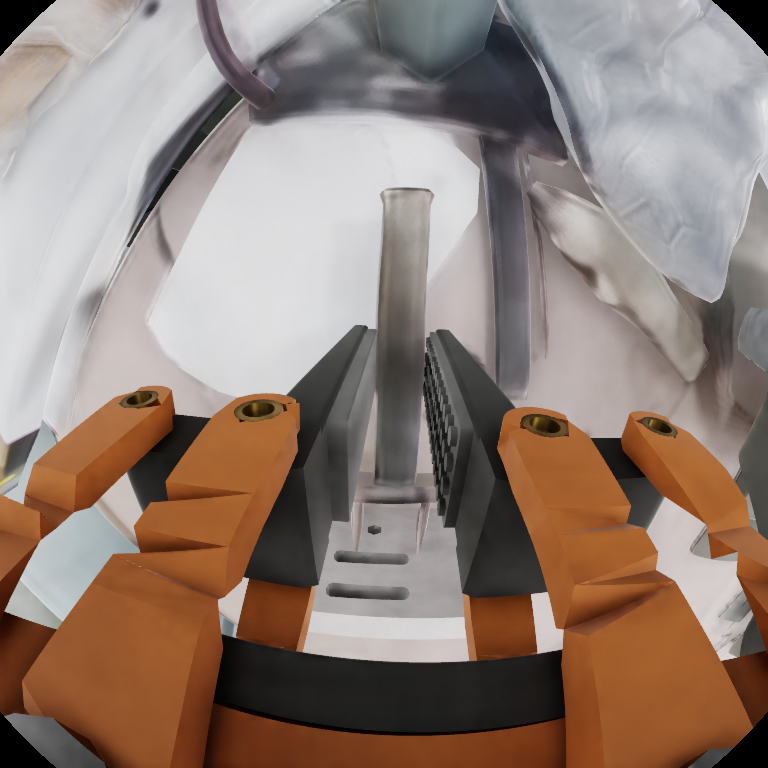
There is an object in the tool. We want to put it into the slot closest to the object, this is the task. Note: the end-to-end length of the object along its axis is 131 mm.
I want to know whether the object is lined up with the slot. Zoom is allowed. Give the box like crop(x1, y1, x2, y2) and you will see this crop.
crop(210, 320, 540, 650)
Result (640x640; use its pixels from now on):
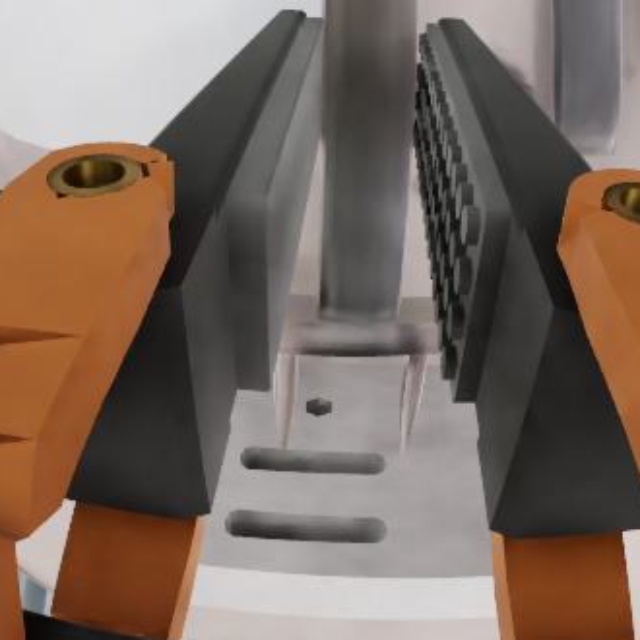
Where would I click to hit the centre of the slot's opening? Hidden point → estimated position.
[312, 462]
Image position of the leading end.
[342, 451]
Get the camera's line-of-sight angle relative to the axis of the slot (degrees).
45.5 deg
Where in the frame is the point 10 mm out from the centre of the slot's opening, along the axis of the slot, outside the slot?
[312, 427]
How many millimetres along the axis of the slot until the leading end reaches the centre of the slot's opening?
4.0 mm
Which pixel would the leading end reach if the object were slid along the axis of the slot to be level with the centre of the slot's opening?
[342, 464]
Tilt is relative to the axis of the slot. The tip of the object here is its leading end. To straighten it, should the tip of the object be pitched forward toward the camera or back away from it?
The tip should be pitched back away from the camera.
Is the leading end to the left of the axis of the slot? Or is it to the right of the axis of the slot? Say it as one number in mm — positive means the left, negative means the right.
-6.1
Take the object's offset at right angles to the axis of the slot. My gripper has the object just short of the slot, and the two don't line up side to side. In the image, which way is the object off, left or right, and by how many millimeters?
Right, 6.1 mm
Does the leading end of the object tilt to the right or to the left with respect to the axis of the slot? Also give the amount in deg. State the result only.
Left, 0.9 deg
